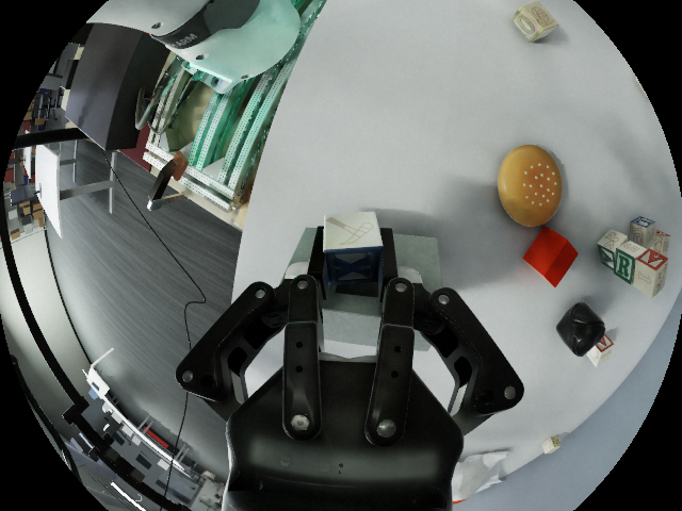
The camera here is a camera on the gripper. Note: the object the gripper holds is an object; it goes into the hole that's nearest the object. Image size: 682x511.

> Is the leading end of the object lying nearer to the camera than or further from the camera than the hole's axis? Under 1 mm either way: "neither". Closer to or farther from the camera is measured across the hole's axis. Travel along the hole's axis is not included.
further

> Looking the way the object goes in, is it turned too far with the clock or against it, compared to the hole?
Against it

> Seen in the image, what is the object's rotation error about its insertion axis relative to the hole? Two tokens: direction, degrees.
anticlockwise 13

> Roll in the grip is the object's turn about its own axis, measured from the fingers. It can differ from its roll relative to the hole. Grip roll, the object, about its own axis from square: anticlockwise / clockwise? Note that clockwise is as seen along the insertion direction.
anticlockwise

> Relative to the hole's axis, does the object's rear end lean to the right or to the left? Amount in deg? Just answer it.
1° right

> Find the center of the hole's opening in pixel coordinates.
(359, 273)

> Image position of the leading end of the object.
(352, 265)

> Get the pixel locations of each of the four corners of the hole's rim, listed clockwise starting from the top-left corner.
(339, 252), (386, 256), (383, 298), (327, 291)

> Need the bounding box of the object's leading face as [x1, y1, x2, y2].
[328, 246, 380, 286]

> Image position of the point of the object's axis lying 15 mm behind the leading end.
(352, 247)

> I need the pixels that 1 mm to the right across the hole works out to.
1.6

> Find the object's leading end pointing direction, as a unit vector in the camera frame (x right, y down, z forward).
[0.05, 0.69, 0.72]

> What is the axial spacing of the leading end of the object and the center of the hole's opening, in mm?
1.9

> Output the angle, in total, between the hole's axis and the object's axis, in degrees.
1
